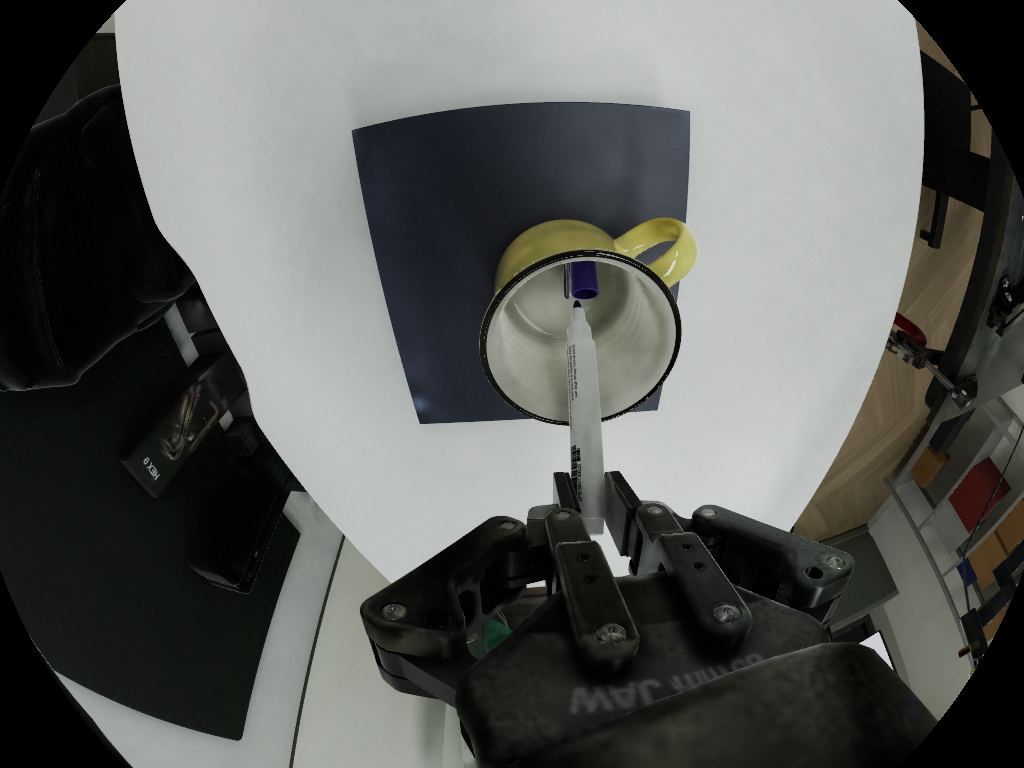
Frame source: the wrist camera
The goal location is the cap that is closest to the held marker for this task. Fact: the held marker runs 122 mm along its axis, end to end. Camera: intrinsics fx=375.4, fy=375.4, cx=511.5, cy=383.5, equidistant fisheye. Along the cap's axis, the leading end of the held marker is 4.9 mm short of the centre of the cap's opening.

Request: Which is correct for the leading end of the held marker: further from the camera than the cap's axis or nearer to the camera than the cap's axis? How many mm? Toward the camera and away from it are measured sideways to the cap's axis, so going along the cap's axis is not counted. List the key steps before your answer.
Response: Leading end at (576, 300), cap at (585, 294)
Gap along the axis ≈ 4.9 mm
Pushed straight in, it lands at (576, 292)
Its miss has a component of 2.2 px nearer to the camera
Scale that way ≈ 0.74 px/mm
Offset = 2.2 / 0.74 = 3.0 mm
So: 3.0 mm nearer
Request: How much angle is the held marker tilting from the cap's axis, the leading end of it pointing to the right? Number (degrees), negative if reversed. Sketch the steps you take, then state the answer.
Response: Leading end at (576, 300)
50 mm back along its center line: (583, 382)
If it were straight, that would be at (580, 390)
The difference has a component of 2.7 px to the right
At about 2.0 px/mm, that's 2.7 / 2.0 = 1.4 mm
Its back end leans asin(1.4 / 50) = 2° that way, so its leading end points to the left
So: -2
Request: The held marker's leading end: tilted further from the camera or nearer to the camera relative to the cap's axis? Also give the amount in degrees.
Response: 15° further
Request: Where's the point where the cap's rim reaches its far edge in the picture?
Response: (585, 299)
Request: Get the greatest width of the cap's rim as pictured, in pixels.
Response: 23
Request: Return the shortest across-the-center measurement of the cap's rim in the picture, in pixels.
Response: 10
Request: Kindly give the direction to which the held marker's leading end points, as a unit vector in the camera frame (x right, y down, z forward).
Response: [0.03, -0.90, 0.44]
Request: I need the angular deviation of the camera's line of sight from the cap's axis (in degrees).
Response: 66
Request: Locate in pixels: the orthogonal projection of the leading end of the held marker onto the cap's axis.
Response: (585, 302)
